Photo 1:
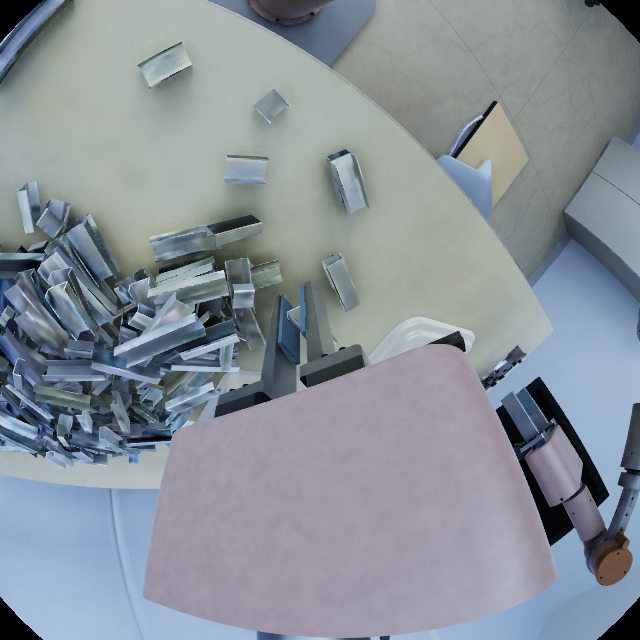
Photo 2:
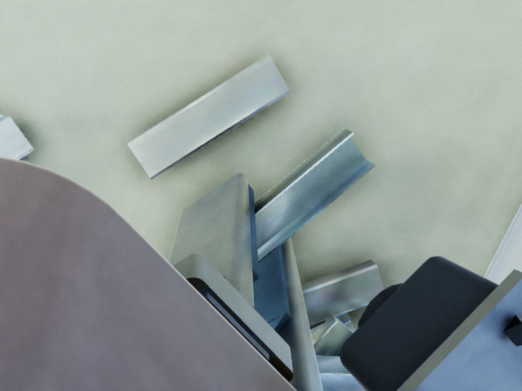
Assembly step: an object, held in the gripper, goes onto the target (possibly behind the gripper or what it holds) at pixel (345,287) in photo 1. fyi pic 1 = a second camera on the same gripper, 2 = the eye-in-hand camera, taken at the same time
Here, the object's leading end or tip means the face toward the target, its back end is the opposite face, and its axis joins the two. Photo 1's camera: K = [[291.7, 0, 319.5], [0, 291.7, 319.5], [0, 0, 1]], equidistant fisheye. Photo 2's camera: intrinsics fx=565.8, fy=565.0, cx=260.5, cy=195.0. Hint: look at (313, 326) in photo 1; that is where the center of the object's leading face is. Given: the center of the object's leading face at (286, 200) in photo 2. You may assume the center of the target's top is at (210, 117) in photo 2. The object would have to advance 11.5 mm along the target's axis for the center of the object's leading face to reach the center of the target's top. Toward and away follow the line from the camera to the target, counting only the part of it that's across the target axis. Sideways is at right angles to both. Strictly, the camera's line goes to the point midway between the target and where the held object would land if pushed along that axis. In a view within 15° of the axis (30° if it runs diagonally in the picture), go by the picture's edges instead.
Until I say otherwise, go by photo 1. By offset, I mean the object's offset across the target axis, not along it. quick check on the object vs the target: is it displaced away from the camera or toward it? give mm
away from the camera, 5.0 mm
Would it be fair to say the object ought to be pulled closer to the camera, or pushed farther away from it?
pulled
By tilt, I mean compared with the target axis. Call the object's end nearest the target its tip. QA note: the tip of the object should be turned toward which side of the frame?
Left
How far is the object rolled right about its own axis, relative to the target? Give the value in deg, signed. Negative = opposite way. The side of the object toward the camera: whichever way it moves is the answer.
-7
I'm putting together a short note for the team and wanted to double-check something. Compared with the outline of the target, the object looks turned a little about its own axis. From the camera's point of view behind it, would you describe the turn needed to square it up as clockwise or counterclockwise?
Clockwise
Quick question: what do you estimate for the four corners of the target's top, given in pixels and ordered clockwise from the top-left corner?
(325, 268), (344, 258), (361, 304), (345, 312)
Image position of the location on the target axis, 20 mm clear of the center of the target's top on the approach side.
(358, 307)
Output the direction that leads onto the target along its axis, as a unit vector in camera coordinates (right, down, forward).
[-0.36, -0.70, 0.62]
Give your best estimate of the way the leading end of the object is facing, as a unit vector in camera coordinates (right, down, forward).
[-0.19, -0.81, 0.56]
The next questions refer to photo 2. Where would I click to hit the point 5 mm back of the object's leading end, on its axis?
(292, 206)
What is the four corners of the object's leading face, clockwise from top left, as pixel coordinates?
(205, 243), (343, 127), (365, 160), (232, 272)
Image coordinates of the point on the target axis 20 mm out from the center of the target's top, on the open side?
(213, 121)
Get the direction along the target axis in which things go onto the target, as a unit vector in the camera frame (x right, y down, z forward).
[-0.13, -0.18, 0.97]
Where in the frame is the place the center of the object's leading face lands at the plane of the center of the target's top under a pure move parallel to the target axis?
(280, 193)
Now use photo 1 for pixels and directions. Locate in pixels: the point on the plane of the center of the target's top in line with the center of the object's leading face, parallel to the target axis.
(307, 314)
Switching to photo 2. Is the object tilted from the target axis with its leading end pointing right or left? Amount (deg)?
left, 9°
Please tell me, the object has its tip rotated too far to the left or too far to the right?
Too far to the left.
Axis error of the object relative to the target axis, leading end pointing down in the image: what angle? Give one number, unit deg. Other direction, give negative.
-8
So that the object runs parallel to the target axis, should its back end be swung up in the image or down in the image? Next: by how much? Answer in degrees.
up, 8°
